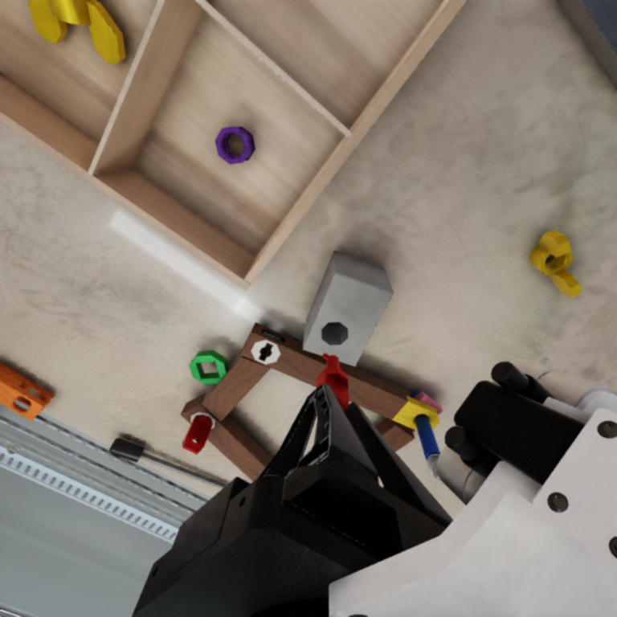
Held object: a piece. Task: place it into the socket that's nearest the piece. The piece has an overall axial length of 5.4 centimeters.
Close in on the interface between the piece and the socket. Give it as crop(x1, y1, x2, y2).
crop(280, 290, 390, 400)
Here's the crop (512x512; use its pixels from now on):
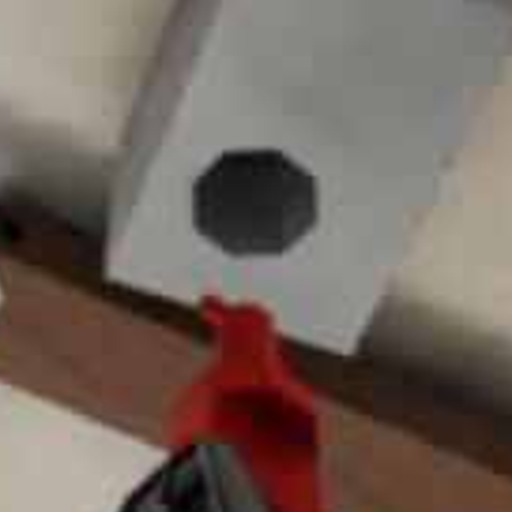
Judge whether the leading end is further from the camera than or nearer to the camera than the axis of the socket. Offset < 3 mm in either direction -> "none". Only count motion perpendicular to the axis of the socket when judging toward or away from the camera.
none
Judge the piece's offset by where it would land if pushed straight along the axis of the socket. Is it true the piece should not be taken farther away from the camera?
Yes
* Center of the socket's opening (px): [254, 204]
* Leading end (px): [245, 320]
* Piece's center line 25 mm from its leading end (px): [244, 438]
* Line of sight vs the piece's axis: 36°
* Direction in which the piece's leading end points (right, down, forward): [0.07, -0.46, 0.88]
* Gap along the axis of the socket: 27.9 mm
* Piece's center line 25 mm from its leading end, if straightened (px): [247, 439]
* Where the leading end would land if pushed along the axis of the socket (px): [244, 213]
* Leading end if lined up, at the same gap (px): [256, 310]
